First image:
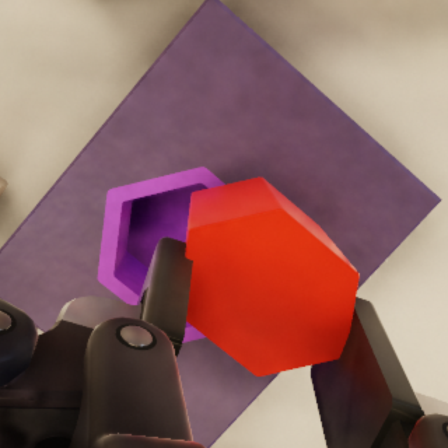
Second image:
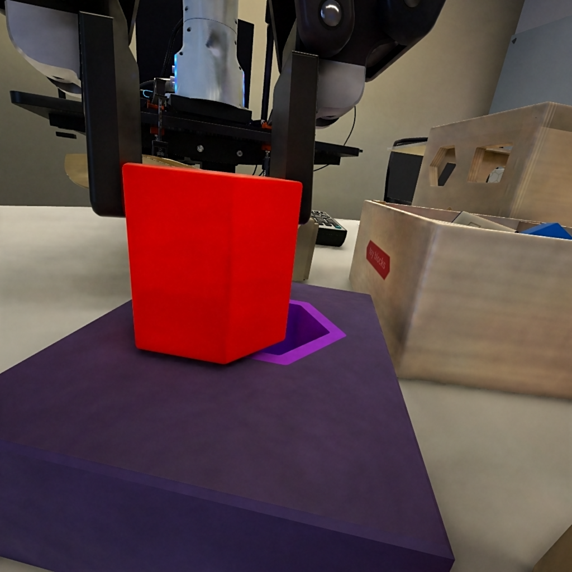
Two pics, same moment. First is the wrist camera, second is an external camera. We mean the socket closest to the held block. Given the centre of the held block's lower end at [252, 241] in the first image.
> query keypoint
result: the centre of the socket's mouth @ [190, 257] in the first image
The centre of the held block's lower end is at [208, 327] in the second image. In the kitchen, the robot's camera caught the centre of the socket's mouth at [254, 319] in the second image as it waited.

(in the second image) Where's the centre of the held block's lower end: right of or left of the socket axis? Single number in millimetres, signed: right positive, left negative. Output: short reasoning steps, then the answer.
Leading end at [208, 327], socket at [254, 319]
Gap along the axis ≈ 2.4 mm
Pushed straight in, it lands at [208, 335]
Its miss has a component of 44.9 px left
Scale that way ≈ 3.46 px/mm
Offset = 44.9 / 3.46 = 13.0 mm
Answer: -13.0
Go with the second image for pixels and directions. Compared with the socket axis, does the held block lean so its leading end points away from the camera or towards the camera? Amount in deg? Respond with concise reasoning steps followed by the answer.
If it were straight, the held block would be seen about 62° from end-on
It's seen about 62° from end-on
Its back end leans 62 - 62 = 0°
Answer: 0°
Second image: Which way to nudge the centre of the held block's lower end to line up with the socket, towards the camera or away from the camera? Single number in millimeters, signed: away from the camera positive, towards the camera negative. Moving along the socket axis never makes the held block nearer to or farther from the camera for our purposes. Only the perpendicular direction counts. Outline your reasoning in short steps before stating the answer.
The second image: leading end at [208, 327], socket at [254, 319]
The first image: leading end at [252, 241], socket at [190, 257]
Let g be the gap along the axis, d the offset away from the second image's camera, and s the offset to the right in the second image
s ≈ -13.0 mm
In the second image it looks -3.3 mm out along the axis: 0.9 g + 0.44 d + 0.03 s = -3.3
In the first image it looks -6.0 mm out along the axis: 0.3 g + 0.91 d - 0.28 s = -6.0
Solving: g = 2.3 mm, d = -11.4 mm
Answer: 11.4
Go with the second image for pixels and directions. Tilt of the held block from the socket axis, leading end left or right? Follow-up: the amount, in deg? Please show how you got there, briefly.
Leading end at [208, 327]
30 mm back along its center line: [210, 215]
If it were straight, that would be at [212, 215]
The difference has a component of 1.9 px left
At about 4.35 px/mm, that's 1.9 / 4.35 = 0.4 mm
Its back end leans asin(0.4 / 30) = 1° that way, so its leading end points right
Answer: 1° right
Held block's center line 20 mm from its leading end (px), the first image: [259, 265]
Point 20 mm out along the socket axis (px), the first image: [187, 283]
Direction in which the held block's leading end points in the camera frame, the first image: [-0.04, -0.17, 0.98]
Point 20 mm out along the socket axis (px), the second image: [259, 257]
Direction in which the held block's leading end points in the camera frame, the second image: [-0.10, 0.93, 0.34]
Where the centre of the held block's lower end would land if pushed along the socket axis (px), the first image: [251, 239]
